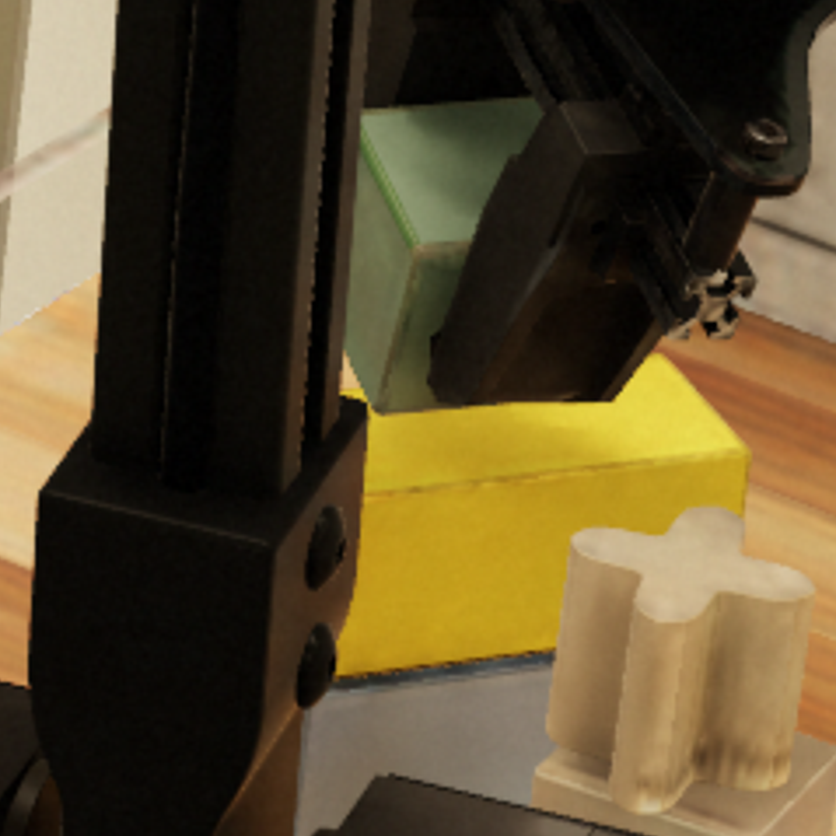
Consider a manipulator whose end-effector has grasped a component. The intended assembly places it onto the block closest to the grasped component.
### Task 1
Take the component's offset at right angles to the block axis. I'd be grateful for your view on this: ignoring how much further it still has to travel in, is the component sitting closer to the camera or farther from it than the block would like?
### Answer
closer

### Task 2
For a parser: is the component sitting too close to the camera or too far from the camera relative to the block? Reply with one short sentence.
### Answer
It is too close to the camera.

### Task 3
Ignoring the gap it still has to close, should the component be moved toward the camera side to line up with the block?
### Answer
No

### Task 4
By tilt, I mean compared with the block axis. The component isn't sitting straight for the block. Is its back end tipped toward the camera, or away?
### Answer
Toward

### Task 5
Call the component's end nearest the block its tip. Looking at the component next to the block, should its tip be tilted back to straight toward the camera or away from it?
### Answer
Its tip should be tilted back toward the camera.

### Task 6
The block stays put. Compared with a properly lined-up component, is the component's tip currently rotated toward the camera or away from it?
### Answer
The tip is rotated 13° away from the camera.

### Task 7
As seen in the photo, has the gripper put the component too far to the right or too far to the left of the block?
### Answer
It has put it too far to the left.

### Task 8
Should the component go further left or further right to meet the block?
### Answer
right

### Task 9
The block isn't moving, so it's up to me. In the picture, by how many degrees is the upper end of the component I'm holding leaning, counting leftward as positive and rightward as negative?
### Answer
-6°

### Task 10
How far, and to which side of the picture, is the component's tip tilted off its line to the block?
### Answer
6° to the left
